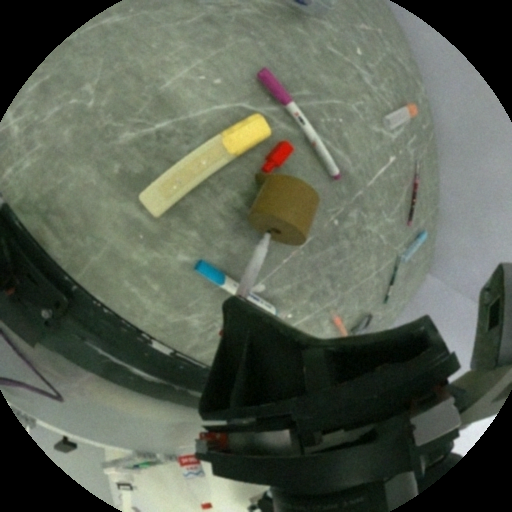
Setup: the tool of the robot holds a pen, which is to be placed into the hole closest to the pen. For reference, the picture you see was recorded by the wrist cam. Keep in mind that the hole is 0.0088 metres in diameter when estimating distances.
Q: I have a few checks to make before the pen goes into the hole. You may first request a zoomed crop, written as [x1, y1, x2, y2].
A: [230, 190, 330, 290]
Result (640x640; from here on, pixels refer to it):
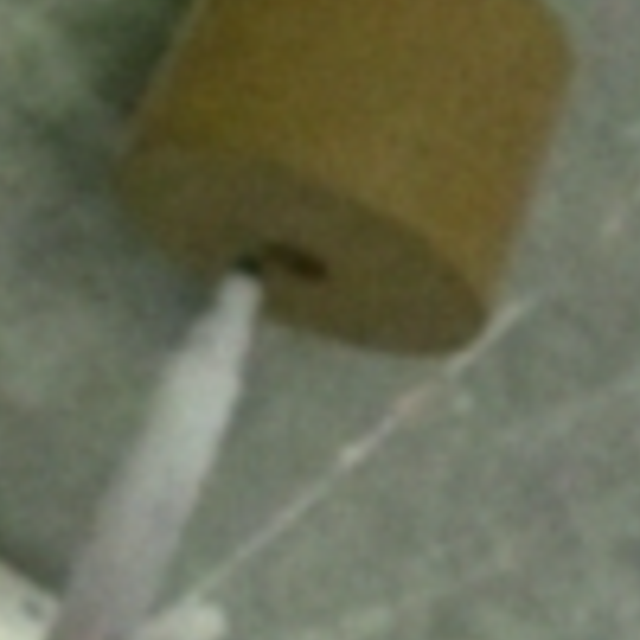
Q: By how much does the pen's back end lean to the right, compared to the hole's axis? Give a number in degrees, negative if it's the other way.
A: 1
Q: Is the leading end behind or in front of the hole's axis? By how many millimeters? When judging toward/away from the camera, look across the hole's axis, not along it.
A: 3.6 mm behind
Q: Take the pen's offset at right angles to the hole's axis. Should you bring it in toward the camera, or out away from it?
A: In toward the camera
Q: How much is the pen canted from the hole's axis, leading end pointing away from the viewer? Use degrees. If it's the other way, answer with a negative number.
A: 3
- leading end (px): (254, 259)
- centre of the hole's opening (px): (294, 261)
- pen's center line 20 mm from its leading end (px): (191, 403)
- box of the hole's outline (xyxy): [260, 241, 328, 280]
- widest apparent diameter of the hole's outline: 74 px
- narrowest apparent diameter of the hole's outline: 27 px
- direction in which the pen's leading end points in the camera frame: [0.39, -0.88, 0.27]
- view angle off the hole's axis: 69°
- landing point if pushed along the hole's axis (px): (255, 255)
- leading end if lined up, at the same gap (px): (293, 264)
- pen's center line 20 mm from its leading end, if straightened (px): (188, 404)
